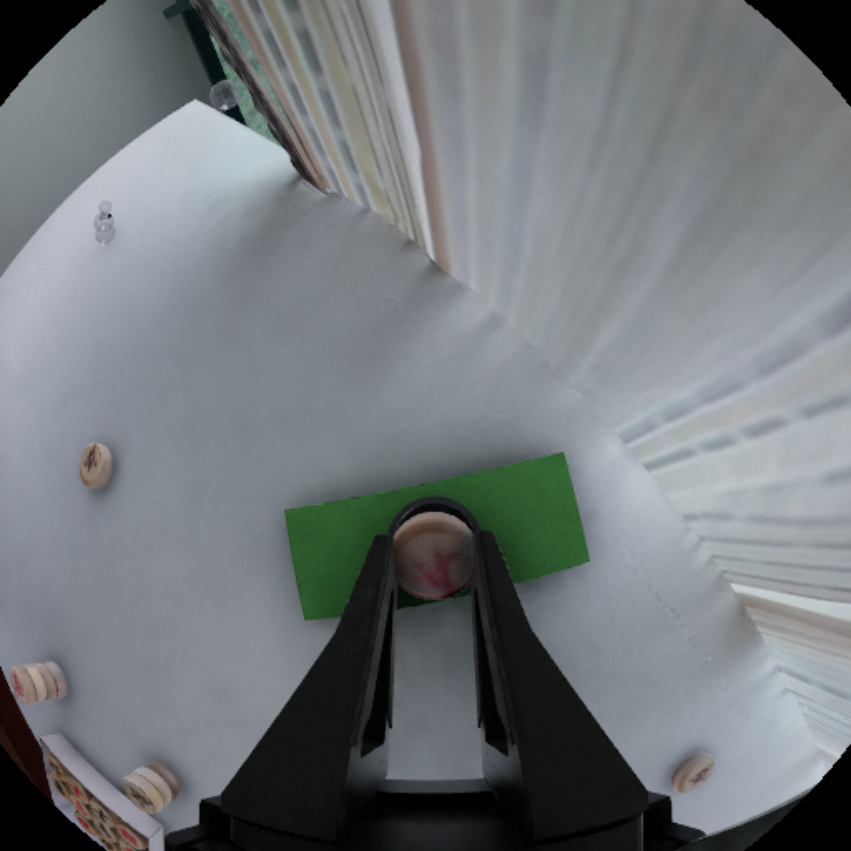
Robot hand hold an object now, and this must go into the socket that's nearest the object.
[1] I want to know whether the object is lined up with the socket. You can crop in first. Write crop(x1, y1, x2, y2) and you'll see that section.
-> crop(330, 440, 500, 610)
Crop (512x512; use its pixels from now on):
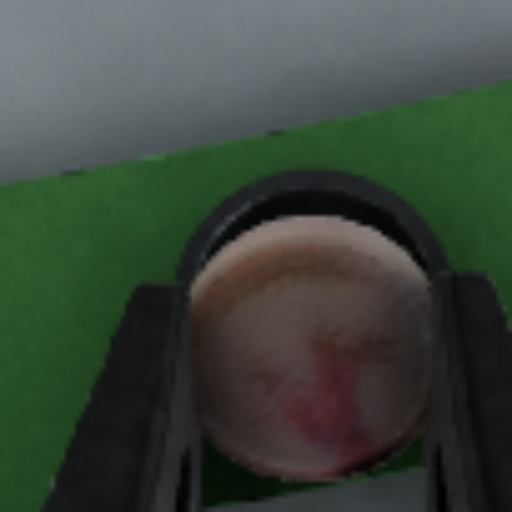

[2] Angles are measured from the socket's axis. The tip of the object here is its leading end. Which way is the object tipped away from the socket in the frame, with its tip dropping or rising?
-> rising

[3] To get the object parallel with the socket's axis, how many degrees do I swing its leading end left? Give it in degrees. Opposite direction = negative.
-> 0

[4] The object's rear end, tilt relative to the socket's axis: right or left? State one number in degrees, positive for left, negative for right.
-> 0

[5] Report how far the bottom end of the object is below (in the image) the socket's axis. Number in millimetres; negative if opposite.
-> 1.9
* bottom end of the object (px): (312, 332)
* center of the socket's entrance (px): (313, 309)
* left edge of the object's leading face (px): (185, 331)
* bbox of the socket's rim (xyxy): [189, 186, 438, 430]
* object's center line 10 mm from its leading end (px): (311, 370)
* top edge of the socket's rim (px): (313, 185)
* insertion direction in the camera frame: [0.04, 0.27, 0.96]
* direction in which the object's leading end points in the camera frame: [0.03, -0.03, 1.00]
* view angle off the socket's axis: 3 deg
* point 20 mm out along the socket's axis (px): (311, 319)

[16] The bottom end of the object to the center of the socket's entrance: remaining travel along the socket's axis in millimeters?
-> Unclear when looking along the axis: roughly 1 to 15 mm. A side view would settle it.
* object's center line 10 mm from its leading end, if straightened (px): (310, 339)
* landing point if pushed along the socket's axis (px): (313, 325)
